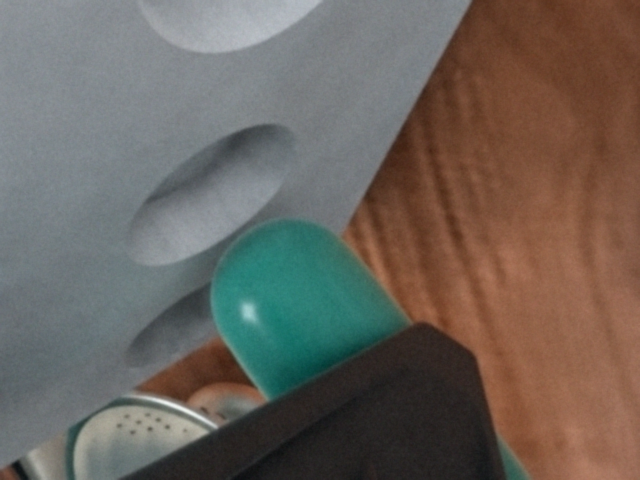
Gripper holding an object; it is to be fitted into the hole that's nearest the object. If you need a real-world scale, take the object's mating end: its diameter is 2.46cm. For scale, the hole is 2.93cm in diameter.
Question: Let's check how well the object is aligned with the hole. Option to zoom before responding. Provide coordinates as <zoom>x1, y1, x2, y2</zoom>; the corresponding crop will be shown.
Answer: <zoom>100, 70, 480, 450</zoom>
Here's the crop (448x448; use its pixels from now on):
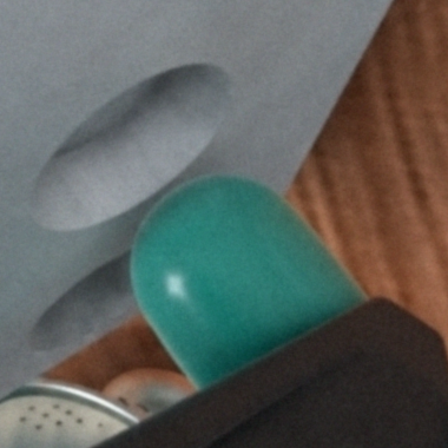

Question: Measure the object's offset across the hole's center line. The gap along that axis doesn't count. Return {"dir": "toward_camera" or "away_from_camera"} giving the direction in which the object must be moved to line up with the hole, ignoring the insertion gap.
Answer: {"dir": "toward_camera"}

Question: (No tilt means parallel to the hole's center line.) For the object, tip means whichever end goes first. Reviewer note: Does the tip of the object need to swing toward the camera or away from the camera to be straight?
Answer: The tip needs to swing 15° away from the camera.
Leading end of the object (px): (167, 194)
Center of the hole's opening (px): (137, 152)
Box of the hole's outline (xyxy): [29, 63, 233, 230]
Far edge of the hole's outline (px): (163, 186)
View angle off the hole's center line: 66°
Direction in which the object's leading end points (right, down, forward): [-0.62, -0.79, 0.01]
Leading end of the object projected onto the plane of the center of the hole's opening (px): (155, 177)
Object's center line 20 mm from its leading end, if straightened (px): (258, 311)
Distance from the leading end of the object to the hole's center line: 10.2 mm
